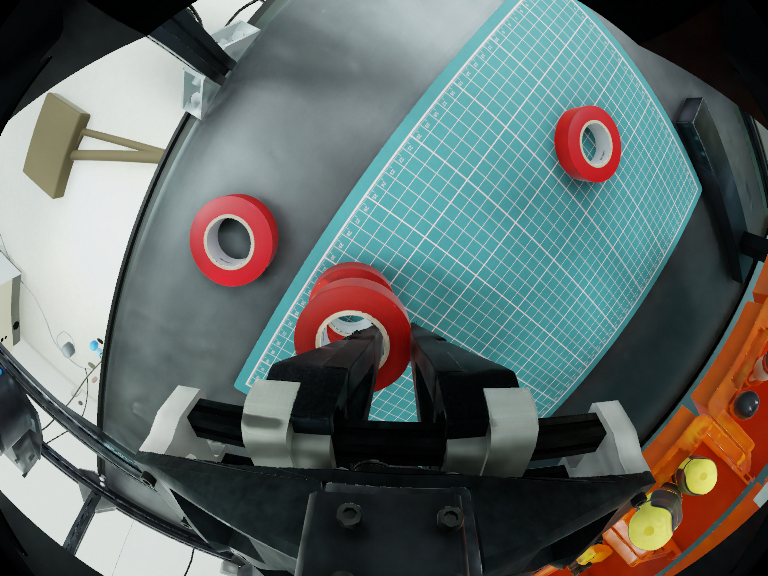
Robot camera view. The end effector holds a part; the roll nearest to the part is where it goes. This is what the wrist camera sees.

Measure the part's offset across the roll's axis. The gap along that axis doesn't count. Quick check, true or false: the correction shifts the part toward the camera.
False

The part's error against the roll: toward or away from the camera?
Toward

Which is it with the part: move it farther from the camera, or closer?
Move it farther from the camera, 6 mm.

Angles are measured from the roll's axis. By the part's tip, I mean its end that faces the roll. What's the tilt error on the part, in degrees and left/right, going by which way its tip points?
6.2° right

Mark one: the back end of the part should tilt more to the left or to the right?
right

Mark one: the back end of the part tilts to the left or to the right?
left

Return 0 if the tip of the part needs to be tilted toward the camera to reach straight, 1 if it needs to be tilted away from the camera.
0

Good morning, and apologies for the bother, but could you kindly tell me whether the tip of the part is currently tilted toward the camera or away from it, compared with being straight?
Away

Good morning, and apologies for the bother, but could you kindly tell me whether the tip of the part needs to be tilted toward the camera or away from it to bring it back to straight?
Toward

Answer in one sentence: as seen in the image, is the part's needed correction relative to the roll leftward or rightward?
Its needed correction is leftward.
